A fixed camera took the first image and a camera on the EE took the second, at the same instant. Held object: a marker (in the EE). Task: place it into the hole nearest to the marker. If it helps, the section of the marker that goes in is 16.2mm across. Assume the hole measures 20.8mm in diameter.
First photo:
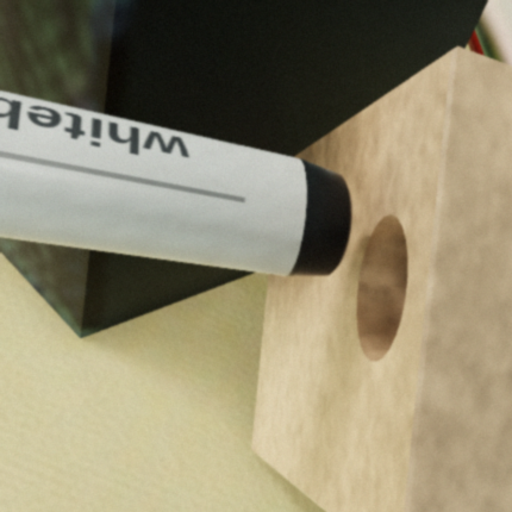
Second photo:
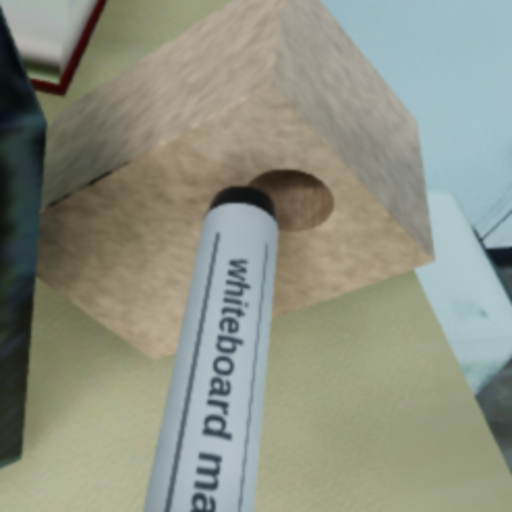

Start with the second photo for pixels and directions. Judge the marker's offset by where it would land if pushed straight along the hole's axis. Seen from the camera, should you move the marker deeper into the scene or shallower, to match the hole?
Deeper
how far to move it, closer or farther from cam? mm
farther, 2 mm
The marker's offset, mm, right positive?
-10 mm
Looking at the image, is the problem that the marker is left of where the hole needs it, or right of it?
It's left of it.
